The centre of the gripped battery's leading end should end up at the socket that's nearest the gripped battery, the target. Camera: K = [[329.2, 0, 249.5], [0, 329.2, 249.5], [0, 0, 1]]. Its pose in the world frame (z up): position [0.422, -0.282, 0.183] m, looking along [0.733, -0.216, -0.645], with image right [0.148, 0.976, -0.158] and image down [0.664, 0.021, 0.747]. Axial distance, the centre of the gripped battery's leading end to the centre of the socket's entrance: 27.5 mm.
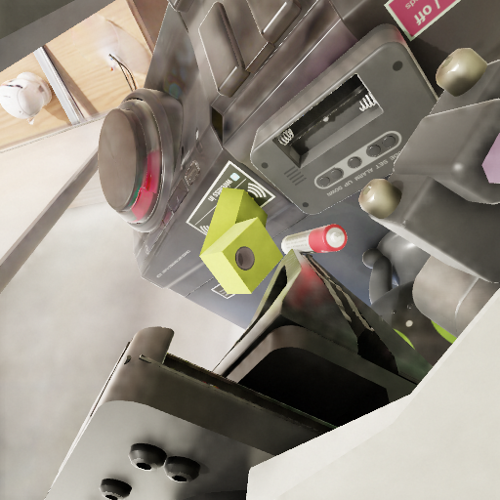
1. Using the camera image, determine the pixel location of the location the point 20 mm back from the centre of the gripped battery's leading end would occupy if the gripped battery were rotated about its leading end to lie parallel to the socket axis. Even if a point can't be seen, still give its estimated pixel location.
(321, 240)
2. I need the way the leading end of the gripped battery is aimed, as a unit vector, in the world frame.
[0.70, -0.46, -0.54]
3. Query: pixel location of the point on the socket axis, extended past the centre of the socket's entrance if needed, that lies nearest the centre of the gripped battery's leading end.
(278, 253)
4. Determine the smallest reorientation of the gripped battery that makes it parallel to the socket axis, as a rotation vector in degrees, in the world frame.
[-14, -4, -16]
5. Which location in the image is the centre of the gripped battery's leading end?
(290, 245)
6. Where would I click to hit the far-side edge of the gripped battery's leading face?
(300, 244)
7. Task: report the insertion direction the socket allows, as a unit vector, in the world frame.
[0.57, -0.75, -0.34]
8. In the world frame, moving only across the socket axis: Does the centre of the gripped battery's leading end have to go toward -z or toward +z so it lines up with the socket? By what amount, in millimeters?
7.4 mm +z
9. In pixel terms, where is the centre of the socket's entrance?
(245, 258)
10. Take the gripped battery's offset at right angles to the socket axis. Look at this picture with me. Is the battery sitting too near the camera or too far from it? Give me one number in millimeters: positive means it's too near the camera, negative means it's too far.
-8.9 mm
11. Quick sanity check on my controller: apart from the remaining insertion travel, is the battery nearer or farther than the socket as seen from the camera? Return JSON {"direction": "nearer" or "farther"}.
{"direction": "farther"}
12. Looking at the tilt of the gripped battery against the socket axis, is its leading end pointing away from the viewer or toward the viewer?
Away
